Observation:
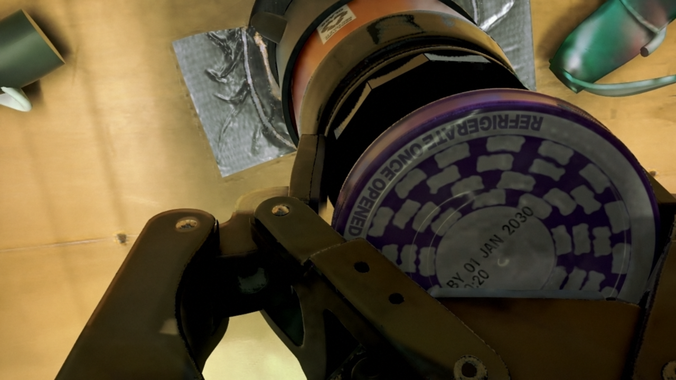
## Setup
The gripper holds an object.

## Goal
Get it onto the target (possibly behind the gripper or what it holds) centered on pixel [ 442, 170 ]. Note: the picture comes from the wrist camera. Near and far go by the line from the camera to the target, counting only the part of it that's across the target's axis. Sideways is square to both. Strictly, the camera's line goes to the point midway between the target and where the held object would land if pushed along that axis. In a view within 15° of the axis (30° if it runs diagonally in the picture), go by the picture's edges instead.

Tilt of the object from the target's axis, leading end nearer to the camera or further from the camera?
Further
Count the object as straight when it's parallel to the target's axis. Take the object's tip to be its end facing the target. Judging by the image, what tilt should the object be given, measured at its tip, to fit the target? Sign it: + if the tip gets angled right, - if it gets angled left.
-3°
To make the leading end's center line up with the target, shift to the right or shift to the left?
Right
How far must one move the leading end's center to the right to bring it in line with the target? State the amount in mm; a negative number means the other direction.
+0.9
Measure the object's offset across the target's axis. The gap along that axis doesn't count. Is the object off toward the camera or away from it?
away
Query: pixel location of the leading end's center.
[485, 242]
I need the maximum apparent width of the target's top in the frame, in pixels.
226 px
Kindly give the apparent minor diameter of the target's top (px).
193 px
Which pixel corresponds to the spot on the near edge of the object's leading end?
[403, 115]
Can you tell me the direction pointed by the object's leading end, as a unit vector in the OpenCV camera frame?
[0.01, -0.36, 0.93]
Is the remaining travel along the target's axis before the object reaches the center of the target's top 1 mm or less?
No
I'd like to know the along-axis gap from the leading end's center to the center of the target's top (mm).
33.6 mm
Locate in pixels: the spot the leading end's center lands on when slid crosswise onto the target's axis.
[486, 236]
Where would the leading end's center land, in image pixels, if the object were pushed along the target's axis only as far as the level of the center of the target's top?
[441, 175]
